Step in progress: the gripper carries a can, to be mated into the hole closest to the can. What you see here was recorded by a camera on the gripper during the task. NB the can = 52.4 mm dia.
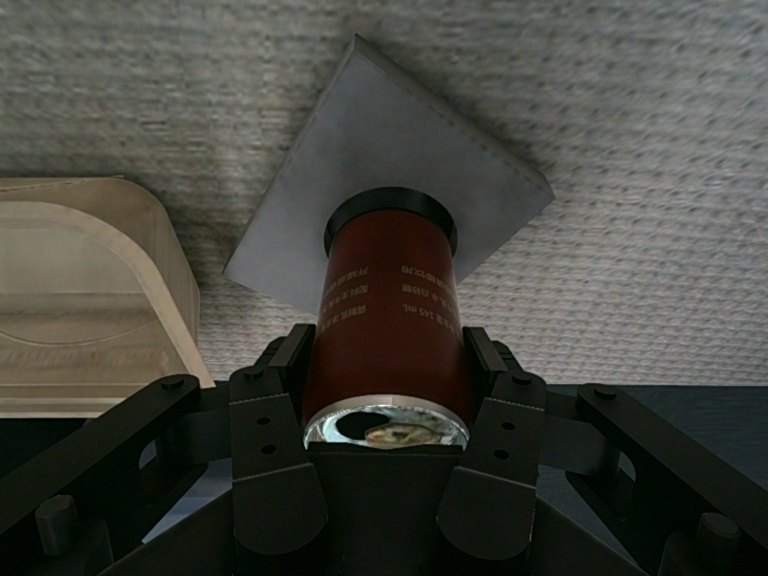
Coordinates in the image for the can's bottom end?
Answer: (390, 256)

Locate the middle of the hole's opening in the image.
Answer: (390, 245)

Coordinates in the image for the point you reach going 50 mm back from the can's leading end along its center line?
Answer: (388, 347)

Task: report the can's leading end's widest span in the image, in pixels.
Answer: 120 px

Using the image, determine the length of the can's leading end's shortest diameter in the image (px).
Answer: 93 px

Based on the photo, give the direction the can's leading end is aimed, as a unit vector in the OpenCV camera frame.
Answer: [0.02, -0.69, 0.72]

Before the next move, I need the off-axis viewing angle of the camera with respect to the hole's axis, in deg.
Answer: 39°

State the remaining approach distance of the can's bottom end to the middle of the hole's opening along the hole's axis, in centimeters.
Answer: 0.12 cm

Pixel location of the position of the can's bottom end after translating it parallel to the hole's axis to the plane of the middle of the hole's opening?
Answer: (390, 255)

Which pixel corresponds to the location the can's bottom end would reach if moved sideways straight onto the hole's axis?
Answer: (390, 246)

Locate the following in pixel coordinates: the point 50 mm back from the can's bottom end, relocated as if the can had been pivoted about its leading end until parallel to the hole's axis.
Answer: (392, 348)

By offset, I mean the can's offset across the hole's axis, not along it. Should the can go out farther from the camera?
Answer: No

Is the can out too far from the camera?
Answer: Yes

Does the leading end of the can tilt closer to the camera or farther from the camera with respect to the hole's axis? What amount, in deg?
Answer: Farther, 1°

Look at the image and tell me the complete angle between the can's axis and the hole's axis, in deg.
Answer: 2°
